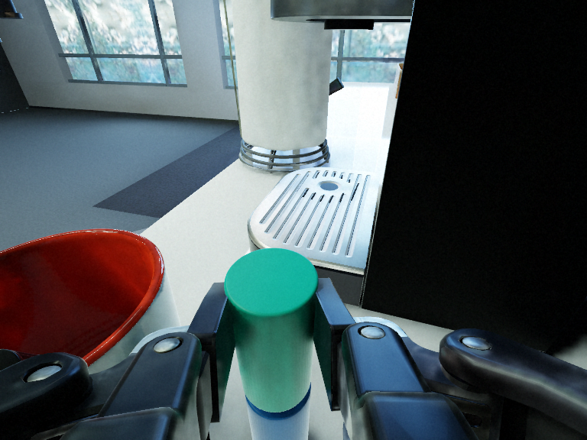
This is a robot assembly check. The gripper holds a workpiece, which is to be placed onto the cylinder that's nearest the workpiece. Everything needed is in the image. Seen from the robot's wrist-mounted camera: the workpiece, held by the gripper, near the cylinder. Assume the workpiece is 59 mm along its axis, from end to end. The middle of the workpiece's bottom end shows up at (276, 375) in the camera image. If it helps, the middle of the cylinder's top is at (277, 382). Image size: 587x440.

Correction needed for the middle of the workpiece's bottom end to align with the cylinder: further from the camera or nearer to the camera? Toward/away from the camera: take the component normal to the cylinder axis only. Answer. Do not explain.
further
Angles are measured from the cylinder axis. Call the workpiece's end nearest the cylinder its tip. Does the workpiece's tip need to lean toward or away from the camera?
It needs to lean toward the camera.
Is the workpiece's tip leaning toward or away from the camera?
It's leaning away from the camera.
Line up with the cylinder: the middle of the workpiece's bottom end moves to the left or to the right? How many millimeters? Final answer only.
0.3 mm right
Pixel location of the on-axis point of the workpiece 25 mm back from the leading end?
(274, 340)
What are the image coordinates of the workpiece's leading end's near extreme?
(278, 413)
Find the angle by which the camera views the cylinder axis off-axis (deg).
29
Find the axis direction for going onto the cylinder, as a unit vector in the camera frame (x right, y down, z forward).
[0.00, 0.85, 0.53]
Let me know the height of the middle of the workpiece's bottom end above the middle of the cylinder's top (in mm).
6.9
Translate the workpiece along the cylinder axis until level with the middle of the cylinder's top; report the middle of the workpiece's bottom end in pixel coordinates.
(277, 384)
